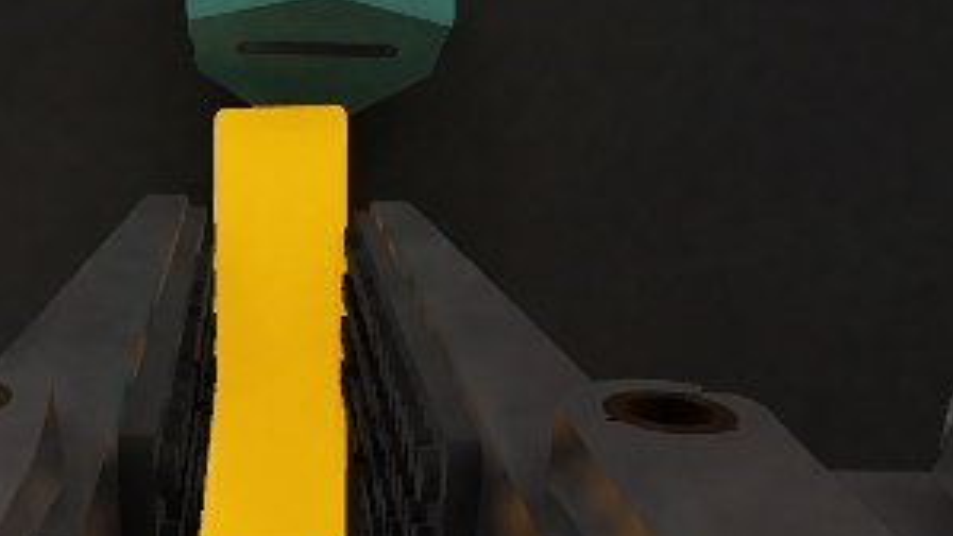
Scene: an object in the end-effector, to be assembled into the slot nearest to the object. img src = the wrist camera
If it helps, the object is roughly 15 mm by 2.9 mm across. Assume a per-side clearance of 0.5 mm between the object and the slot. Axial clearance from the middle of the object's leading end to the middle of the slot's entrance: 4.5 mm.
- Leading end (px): (280, 108)
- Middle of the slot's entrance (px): (317, 49)
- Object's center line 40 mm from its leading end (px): (277, 457)
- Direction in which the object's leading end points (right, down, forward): [0.00, -1.00, 0.06]
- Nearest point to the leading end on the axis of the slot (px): (317, 91)
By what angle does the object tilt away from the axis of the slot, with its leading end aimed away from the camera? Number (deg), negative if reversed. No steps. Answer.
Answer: 8
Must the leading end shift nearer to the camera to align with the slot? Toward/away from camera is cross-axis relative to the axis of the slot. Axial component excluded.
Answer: Yes
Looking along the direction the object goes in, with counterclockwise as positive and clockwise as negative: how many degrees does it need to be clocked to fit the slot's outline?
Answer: -9°
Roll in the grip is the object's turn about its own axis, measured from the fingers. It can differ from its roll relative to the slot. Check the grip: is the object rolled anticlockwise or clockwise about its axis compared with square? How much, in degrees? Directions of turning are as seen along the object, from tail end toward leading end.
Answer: Anticlockwise, 9°
